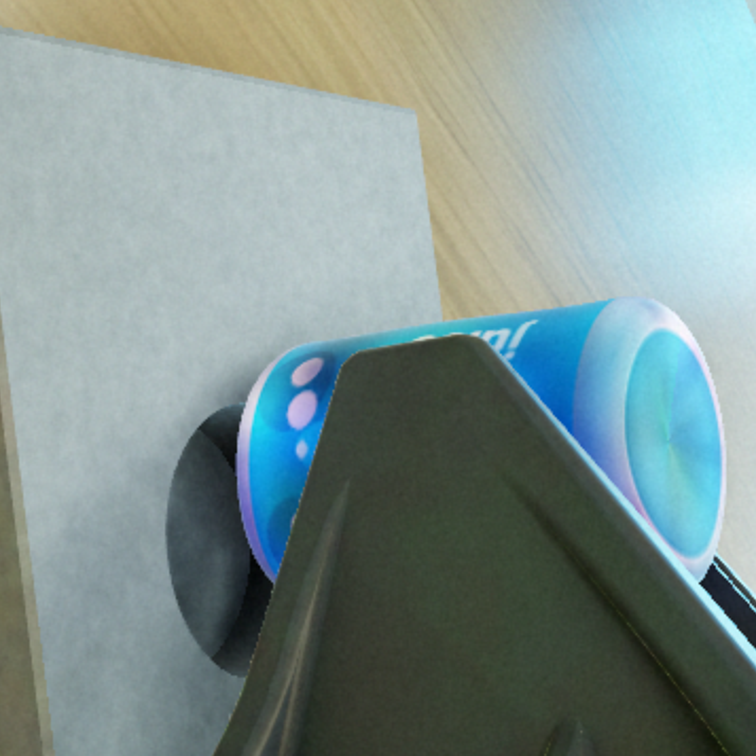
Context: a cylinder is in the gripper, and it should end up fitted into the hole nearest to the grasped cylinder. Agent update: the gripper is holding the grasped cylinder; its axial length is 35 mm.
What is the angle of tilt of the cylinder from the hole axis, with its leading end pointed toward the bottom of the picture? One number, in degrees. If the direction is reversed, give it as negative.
-1.2
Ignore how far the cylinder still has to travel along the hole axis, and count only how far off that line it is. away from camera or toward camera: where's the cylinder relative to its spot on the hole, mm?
away from camera, 2.3 mm
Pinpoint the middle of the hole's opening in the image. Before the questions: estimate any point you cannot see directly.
(259, 539)
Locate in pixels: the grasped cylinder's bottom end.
(300, 476)
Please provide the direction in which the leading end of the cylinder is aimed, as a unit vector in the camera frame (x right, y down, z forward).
[-0.80, 0.10, 0.59]
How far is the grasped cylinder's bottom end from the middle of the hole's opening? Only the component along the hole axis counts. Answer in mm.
3.3 mm
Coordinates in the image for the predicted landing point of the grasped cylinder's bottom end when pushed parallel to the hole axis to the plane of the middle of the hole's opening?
(270, 480)
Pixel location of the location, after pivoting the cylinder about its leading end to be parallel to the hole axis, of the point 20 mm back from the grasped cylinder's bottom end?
(501, 455)
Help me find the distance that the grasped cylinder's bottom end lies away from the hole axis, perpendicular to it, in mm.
5.5
